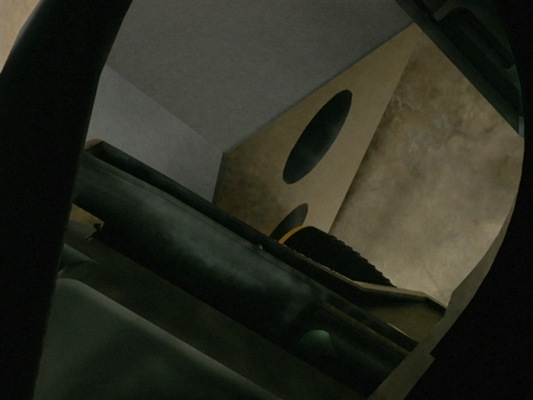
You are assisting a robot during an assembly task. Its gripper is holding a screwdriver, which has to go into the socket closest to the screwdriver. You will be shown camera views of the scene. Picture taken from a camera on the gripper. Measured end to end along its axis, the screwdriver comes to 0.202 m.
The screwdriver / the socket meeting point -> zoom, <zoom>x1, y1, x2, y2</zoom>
<zoom>210, 160, 370, 320</zoom>
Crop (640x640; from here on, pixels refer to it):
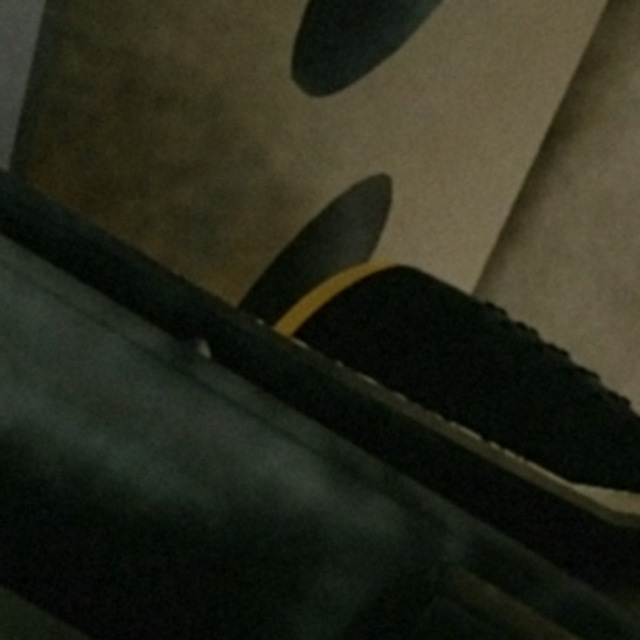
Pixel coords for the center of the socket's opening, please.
(282,323)
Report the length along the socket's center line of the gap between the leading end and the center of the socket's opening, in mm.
2.1 mm
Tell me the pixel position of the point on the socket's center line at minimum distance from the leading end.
(301,338)
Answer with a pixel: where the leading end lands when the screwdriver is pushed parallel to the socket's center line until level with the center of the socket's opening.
(284,321)
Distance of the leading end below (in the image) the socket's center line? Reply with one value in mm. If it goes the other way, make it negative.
-0.3
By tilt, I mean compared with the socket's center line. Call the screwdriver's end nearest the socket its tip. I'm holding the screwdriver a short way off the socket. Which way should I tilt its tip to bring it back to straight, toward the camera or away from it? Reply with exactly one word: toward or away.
toward
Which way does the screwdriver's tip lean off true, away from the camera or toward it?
Away
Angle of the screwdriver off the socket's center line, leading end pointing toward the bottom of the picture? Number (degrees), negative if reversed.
-6
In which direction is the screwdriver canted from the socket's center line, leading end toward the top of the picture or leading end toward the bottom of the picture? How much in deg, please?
Up, 6°
